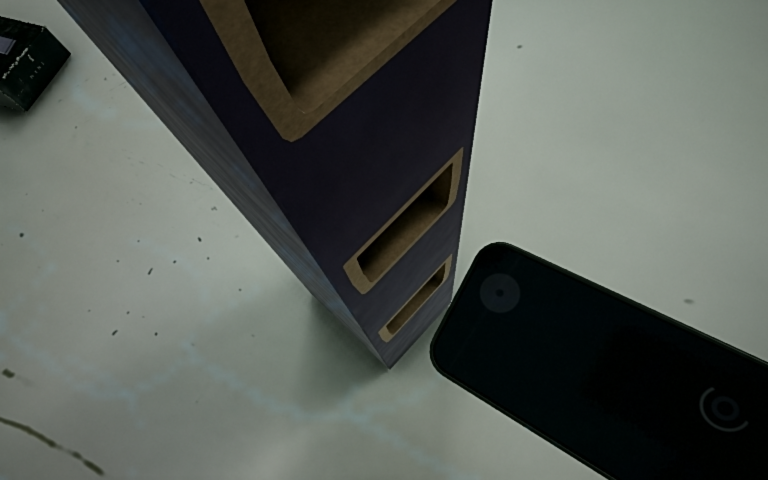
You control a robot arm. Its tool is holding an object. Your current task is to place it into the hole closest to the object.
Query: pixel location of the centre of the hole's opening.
[408, 227]

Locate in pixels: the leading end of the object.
[461, 300]

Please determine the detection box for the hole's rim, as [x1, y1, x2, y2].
[356, 161, 452, 286]

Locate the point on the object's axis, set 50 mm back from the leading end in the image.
[733, 447]

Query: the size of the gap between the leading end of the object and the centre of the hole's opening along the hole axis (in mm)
21.5 mm

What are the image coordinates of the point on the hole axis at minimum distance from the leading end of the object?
[480, 285]

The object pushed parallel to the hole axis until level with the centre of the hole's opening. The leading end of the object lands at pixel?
[386, 237]

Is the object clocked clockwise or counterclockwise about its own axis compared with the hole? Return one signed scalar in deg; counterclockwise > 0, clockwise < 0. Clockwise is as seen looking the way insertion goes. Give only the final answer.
17.1

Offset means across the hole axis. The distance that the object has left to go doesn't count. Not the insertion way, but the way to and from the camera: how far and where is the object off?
7.6 mm too close to the camera

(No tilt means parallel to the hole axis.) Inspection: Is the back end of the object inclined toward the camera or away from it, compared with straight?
The back end is inclined 4.2° toward the camera.

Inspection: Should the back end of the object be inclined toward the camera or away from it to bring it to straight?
The back end should be inclined 4.2° away from the camera.

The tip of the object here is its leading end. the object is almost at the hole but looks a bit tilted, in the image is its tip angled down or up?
its tip is angled down.

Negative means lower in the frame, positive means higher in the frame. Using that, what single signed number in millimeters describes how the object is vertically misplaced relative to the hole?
-4.9 mm

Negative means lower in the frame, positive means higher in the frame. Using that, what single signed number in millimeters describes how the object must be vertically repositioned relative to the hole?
+4.9 mm
